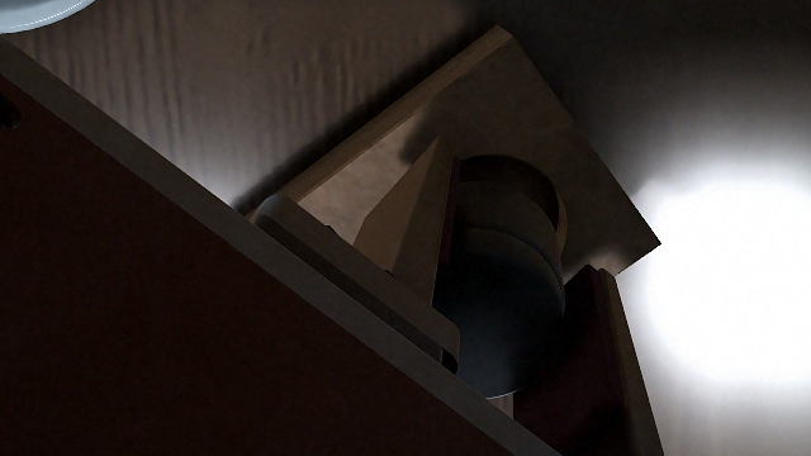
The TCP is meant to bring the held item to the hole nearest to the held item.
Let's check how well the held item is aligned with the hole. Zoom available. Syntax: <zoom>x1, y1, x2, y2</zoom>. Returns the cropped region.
<zoom>270, 90, 630, 450</zoom>
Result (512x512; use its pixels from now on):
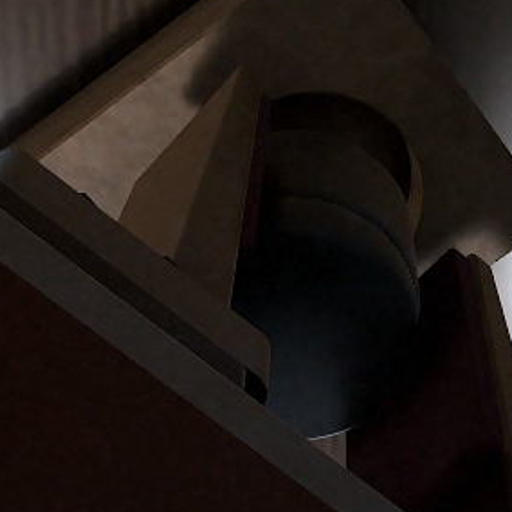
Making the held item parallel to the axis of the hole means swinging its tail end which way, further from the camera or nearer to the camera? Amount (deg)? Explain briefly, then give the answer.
Leading end at (295, 237)
20 mm back along its center line: (291, 311)
If it were straight, that would be at (307, 287)
The difference has a component of 20.2 px further from the camera
At about 7.77 px/mm, that's 20.2 / 7.77 = 2.6 mm
Its tail end leans asin(2.6 / 20) = 7° that way, so its leading end points nearer to the camera
Answer: Nearer, 7°
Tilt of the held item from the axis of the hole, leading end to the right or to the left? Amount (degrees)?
Right, 8°
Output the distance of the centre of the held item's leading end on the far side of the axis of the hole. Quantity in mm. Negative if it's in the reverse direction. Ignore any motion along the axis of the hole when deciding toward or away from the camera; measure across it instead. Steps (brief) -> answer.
Leading end at (295, 237), hole at (313, 198)
Gap along the axis ≈ 19.3 mm
Pushed straight in, it lands at (285, 198)
Its miss has a component of 7.6 px nearer to the camera
Scale that way ≈ 6.47 px/mm
Offset = 7.6 / 6.47 = 1.2 mm
Answer: -1.2
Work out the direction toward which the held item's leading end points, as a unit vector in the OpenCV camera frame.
[0.09, -0.42, 0.90]
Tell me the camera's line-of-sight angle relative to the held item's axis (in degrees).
27°
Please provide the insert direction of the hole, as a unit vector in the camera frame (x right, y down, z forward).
[0.00, -0.27, 0.96]
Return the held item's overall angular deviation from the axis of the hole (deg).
11°
